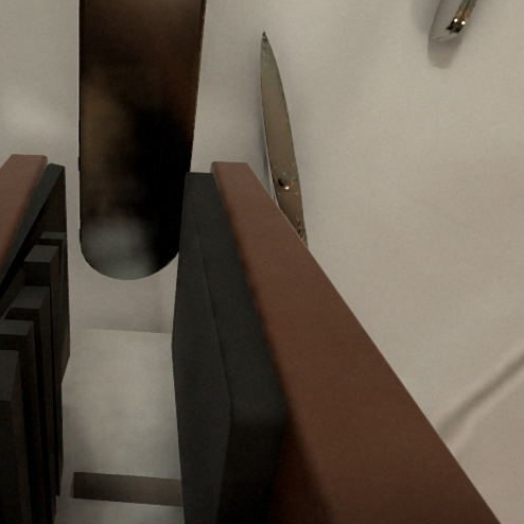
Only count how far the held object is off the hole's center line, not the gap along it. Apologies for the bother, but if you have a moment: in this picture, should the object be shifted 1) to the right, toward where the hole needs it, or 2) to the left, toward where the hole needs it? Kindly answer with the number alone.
1
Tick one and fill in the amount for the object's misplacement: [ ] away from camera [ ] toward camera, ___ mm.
Away from camera, 17 mm
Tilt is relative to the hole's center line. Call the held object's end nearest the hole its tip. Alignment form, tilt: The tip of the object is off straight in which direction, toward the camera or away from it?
The tip is off straight by 14° away from the camera.
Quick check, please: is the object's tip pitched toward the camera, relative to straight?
No
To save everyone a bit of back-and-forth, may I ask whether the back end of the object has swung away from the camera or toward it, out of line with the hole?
Toward
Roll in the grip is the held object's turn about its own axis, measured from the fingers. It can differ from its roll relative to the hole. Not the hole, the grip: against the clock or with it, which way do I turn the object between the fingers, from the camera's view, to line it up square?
with
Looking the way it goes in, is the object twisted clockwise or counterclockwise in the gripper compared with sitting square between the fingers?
It's twisted counterclockwise in the gripper.
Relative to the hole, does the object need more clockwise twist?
Yes.
